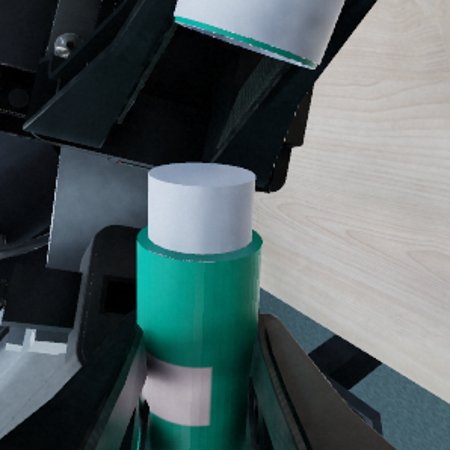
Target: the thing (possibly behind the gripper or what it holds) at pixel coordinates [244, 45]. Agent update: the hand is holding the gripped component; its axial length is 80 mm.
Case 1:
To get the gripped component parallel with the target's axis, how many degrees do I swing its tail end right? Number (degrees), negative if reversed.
-17
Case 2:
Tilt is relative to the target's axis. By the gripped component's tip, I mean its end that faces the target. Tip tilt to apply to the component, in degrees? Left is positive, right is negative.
-17°
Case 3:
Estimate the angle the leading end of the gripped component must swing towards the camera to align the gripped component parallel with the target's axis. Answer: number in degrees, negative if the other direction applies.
+1
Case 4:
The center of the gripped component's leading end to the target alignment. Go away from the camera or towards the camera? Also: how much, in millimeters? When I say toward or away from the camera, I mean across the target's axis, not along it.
Unclear from this view: somewhere between 24.0 mm towards and 6.0 mm away. A closer look or another angle would help.
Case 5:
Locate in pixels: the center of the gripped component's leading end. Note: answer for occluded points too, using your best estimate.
[202, 173]
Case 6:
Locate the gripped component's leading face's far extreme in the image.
[205, 162]
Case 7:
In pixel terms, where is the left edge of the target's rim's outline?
[182, 24]
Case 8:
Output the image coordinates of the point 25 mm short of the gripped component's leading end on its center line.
[197, 296]
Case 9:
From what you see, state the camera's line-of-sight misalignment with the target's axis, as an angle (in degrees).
88
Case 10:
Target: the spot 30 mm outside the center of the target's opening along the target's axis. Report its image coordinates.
[188, 210]
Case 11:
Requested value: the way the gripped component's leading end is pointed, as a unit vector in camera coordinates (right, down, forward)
[0.03, -0.97, -0.23]
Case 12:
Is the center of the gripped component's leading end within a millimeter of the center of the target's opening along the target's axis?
no
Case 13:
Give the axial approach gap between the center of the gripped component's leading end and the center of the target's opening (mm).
23.9
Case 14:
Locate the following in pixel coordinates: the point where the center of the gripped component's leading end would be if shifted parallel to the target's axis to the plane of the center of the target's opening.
[245, 47]
